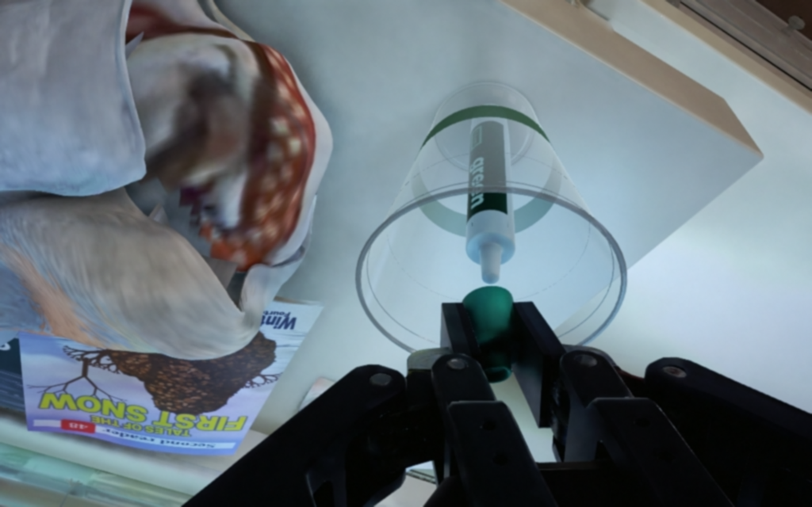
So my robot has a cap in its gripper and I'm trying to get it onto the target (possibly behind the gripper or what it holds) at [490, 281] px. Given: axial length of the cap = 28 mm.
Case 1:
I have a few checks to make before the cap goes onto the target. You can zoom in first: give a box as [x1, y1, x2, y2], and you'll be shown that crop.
[430, 250, 560, 380]
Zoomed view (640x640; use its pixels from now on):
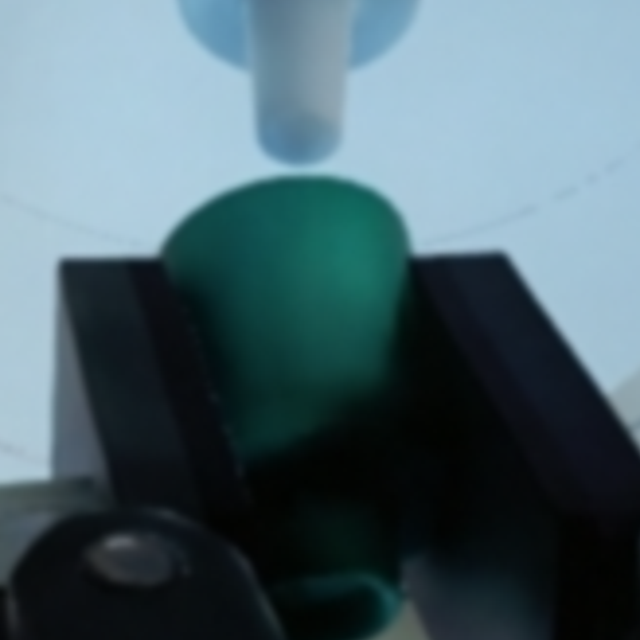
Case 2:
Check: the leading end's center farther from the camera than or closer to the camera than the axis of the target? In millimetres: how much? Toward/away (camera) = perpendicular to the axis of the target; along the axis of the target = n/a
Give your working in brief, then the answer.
Leading end at (277, 252), target at (300, 152)
Gap along the axis ≈ 8.3 mm
Pushed straight on, it lands at (276, 162)
Its miss has a component of 9.5 px farther from the camera
Scale that way ≈ 9.92 px/mm
Offset = 9.5 / 9.92 = 1.0 mm
So: Farther, 1.0 mm
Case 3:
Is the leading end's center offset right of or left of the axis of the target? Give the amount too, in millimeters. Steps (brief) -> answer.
Leading end at (277, 252), target at (300, 152)
Gap along the axis ≈ 8.3 mm
Pushed straight on, it lands at (276, 162)
Its miss has a component of 23.6 px left
Scale that way ≈ 14.58 px/mm
Offset = 23.6 / 14.58 = 1.6 mm
So: Left, 1.6 mm
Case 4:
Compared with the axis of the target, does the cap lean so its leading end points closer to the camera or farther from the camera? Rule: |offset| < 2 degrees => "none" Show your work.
Leading end at (277, 252)
20 mm back along its center line: (307, 507)
If it were straight, that would be at (281, 496)
The difference has a component of 12.2 px farther from the camera
At about 9.68 px/mm, that's 12.2 / 9.68 = 1.3 mm
Its rear end leans asin(1.3 / 20) = 4° that way, so its leading end points closer to the camera
So: Closer
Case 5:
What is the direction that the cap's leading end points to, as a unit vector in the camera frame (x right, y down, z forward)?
[0.01, -0.73, 0.69]
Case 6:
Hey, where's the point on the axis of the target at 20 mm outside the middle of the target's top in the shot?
(305, 380)
